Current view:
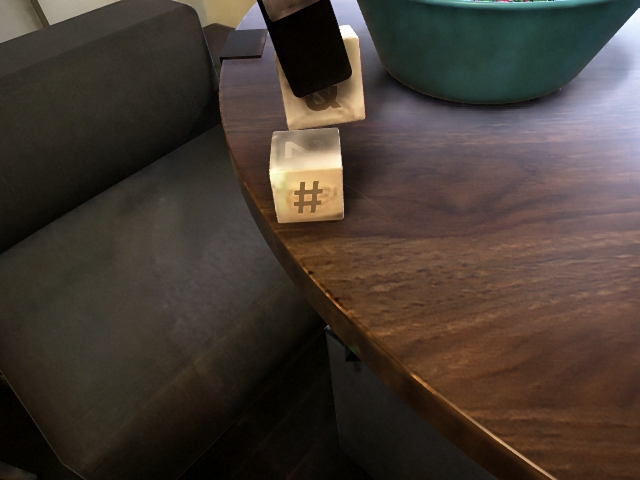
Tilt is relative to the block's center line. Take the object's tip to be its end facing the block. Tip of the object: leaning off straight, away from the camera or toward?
Toward

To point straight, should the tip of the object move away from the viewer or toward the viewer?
away

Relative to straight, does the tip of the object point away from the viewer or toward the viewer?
toward

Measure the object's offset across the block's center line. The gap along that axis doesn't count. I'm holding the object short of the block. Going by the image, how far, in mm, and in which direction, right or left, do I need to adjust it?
9.1 mm, left

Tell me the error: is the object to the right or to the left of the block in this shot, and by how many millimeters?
To the right, 9.1 millimeters

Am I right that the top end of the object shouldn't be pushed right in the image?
No

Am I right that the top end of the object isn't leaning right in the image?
Yes

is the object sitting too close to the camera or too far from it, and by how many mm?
too far from the camera, 3.2 mm

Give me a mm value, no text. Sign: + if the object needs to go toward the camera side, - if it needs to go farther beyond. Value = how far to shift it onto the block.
3.2

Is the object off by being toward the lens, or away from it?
Away from the lens, 3.2 mm.
